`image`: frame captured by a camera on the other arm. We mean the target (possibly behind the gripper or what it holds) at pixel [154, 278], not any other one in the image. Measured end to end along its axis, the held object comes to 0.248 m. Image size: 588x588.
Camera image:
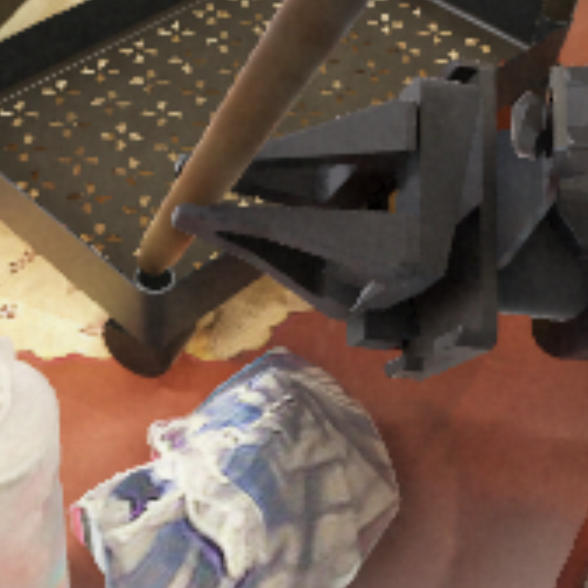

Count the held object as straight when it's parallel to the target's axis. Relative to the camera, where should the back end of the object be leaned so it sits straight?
Away from the camera
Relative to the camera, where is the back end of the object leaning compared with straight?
Toward the camera
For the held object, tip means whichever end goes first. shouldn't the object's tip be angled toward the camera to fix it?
yes
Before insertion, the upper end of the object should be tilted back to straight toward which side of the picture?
Left
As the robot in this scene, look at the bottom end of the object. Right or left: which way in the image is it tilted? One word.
left
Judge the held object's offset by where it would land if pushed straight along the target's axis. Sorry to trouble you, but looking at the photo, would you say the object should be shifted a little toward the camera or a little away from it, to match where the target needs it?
toward
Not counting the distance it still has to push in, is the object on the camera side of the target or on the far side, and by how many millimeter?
On the far side, 7.0 mm.
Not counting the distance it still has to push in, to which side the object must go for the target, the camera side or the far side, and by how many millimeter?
To the camera side, 7.0 mm.
